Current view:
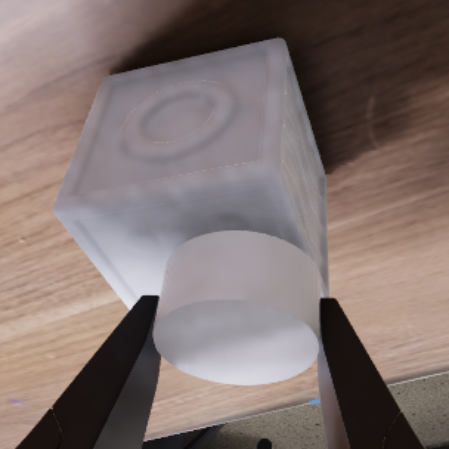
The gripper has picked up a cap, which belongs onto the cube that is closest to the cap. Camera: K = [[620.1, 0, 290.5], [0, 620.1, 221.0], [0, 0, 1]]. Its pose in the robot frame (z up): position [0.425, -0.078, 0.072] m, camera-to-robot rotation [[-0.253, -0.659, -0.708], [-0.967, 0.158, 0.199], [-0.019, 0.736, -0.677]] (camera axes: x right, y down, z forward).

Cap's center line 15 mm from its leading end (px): (237, 335)
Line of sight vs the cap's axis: 54°
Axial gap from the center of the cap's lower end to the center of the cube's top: 5.5 mm
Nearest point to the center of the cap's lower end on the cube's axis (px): (199, 282)
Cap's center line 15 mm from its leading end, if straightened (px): (238, 335)

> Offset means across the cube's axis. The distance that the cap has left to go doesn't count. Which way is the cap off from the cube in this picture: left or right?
right

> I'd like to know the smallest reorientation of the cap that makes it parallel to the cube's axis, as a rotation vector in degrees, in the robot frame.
[1, 1, 0]

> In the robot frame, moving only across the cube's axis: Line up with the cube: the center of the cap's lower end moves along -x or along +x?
+x

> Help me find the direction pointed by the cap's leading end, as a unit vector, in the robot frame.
[0.01, -0.02, -1.00]

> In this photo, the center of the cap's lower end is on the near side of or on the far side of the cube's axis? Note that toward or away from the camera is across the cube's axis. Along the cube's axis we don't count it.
Near side

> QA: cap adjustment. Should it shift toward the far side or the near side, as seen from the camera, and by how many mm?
Far side, 2.8 mm

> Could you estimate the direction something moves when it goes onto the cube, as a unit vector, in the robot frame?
[0.00, 0.00, -1.00]
